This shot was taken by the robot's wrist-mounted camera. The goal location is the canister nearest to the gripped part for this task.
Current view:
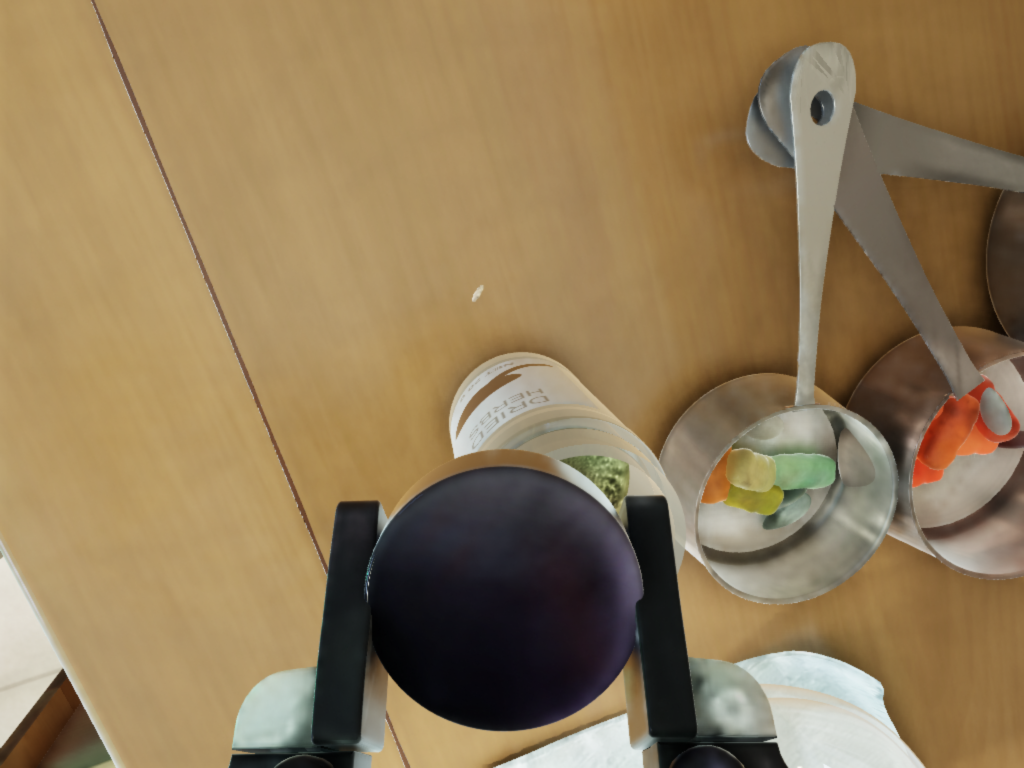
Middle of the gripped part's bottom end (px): (504, 573)
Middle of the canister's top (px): (584, 545)
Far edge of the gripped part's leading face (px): (547, 684)
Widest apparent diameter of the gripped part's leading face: 256 px
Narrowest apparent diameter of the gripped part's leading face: 242 px
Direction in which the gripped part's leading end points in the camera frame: [0.00, -0.15, 0.99]
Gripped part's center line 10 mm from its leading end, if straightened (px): (512, 602)
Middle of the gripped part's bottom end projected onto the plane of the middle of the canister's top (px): (501, 559)

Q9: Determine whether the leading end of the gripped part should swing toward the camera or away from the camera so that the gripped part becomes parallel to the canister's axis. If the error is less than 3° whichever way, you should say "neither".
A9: Toward

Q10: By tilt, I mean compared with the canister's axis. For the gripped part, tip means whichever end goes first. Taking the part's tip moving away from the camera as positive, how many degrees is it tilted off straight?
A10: 6.5°

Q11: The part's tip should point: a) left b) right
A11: a

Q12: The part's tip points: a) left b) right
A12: b

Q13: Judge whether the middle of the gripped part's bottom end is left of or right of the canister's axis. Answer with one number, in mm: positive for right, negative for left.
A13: -14.9

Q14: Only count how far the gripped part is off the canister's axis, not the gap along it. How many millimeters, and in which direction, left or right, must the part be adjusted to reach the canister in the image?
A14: 14.9 mm, right
